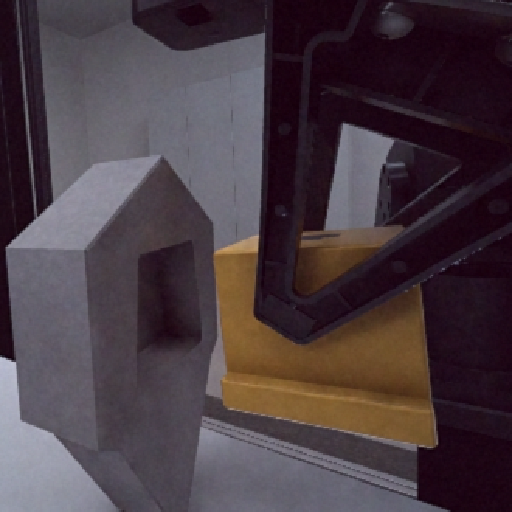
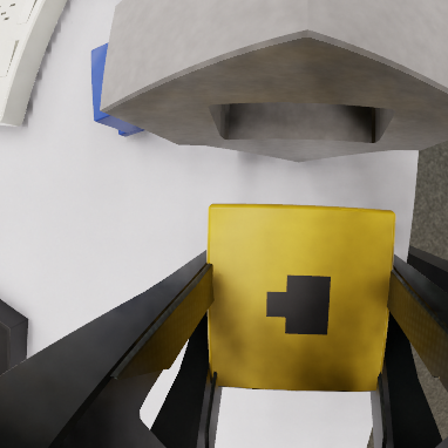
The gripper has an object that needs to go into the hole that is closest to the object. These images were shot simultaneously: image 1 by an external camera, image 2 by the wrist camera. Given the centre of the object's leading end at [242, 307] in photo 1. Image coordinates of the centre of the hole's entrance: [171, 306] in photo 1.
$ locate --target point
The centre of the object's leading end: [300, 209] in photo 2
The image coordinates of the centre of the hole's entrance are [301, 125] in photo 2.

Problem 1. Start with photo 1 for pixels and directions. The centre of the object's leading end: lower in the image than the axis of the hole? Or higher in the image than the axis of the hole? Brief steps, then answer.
Leading end at [242, 307], hole at [171, 306]
Gap along the axis ≈ 25.7 mm
Pushed straight in, it lands at [172, 300]
Its miss has a component of 6.3 px toward the top of the picture
Scale that way ≈ 2.71 px/mm
Offset = 6.3 / 2.71 = 2.3 mm
Final answer: higher

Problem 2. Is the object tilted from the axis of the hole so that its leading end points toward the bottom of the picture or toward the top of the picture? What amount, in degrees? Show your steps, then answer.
Leading end at [242, 307]
30 mm back along its center line: [347, 311]
If it were straight, that would be at [347, 318]
The difference has a component of 7.1 px toward the top of the picture
At about 3.51 px/mm, that's 7.1 / 3.51 = 2.0 mm
Its rear end leans asin(2.0 / 30) = 4° that way, so its leading end points toward the bottom of the picture
Final answer: 4 degrees down

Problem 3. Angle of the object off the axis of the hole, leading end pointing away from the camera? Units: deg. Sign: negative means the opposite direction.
+2

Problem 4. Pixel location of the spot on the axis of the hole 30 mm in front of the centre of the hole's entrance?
[255, 316]

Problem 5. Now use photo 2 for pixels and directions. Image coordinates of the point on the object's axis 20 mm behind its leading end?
[298, 277]

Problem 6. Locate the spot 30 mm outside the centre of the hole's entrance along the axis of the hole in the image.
[299, 223]

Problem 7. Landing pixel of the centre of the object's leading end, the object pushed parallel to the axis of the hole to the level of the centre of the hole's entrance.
[302, 123]

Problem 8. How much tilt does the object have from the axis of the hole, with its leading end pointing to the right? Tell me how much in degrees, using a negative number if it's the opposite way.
+1
